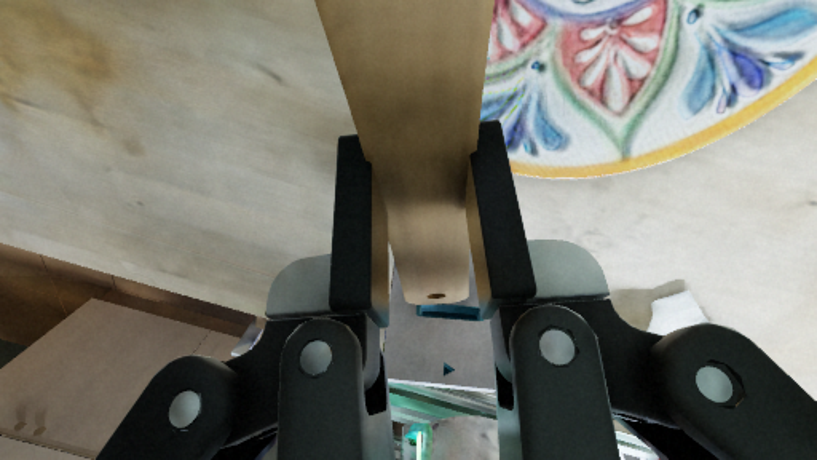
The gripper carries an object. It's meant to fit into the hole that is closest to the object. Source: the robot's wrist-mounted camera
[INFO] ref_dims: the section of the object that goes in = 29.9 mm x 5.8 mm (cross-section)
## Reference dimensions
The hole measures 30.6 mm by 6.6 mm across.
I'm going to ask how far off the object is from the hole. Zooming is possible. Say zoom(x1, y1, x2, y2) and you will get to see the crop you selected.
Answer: zoom(350, 180, 550, 380)
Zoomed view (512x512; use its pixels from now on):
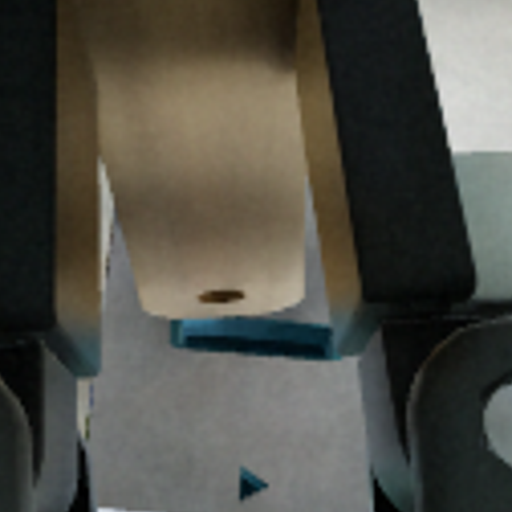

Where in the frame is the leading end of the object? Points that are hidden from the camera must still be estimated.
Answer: [222, 302]

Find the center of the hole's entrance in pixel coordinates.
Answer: [256, 336]

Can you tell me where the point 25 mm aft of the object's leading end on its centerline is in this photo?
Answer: [219, 260]

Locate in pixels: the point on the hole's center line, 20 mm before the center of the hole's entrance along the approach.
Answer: [260, 309]

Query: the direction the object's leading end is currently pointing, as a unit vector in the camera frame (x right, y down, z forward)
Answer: [0.09, 0.46, 0.88]

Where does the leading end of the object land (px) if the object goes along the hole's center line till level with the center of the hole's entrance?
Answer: [222, 314]

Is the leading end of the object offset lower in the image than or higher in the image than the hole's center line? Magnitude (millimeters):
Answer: higher, 5 mm

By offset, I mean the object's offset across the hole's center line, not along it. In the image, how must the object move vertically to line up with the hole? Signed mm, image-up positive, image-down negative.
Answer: -5 mm

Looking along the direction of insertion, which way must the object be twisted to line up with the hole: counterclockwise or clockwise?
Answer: clockwise

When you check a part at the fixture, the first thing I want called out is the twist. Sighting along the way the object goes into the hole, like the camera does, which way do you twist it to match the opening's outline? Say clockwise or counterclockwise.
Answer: clockwise

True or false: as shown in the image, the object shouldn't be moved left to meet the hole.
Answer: True
